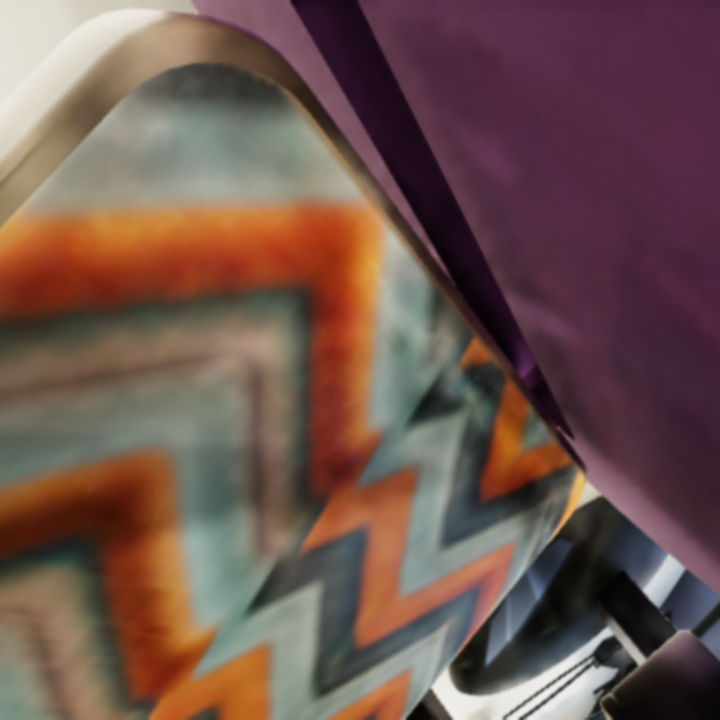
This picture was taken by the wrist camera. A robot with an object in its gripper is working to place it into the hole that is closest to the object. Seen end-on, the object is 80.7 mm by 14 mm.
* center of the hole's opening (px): (455, 250)
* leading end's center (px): (466, 326)
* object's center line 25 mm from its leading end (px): (313, 504)
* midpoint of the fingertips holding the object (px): (105, 636)
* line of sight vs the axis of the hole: 77°
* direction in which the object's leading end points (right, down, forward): [0.65, -0.76, 0.07]
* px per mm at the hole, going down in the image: 8.8
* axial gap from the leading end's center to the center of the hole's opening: 5.3 mm
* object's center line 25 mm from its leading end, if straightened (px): (290, 479)
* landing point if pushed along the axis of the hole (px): (502, 294)

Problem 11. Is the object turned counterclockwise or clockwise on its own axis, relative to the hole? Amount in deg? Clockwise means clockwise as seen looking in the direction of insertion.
0°

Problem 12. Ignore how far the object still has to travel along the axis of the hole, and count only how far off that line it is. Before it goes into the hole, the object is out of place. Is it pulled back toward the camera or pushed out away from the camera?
Pulled back

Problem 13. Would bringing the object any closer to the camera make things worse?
Yes

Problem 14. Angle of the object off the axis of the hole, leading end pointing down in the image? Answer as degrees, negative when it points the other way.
-8

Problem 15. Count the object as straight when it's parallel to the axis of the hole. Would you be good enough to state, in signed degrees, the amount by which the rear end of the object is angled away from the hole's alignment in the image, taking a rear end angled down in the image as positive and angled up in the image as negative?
+8°

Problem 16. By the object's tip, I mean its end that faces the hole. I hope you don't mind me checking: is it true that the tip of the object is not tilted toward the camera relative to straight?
Yes

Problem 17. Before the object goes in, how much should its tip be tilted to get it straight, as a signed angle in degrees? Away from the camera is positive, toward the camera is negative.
-2°
